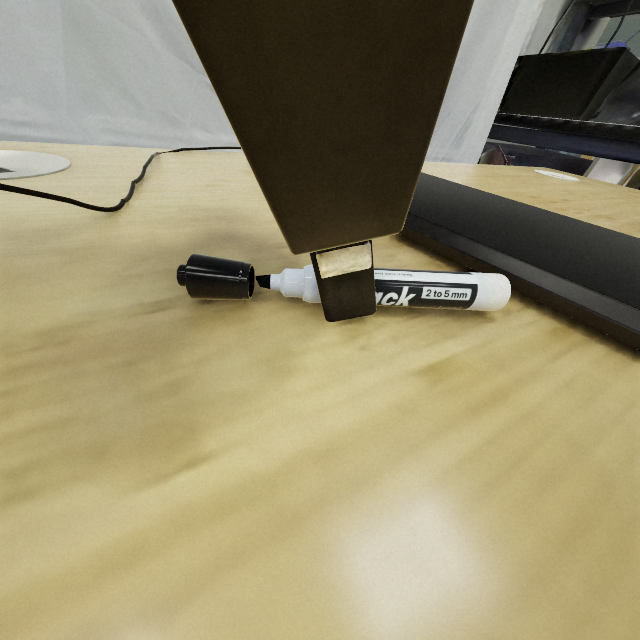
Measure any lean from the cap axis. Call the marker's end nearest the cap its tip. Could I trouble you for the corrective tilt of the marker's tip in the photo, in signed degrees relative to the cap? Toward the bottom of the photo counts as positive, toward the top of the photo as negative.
-2.6°
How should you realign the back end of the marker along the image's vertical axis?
Tilt it down
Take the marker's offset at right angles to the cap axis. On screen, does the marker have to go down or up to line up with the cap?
Down
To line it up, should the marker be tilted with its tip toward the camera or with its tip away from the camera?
Tilt it 2.4° with its tip away from the camera.
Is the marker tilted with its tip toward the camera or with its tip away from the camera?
It's tilted 2.4° with its tip toward the camera.
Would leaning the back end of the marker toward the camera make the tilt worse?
No
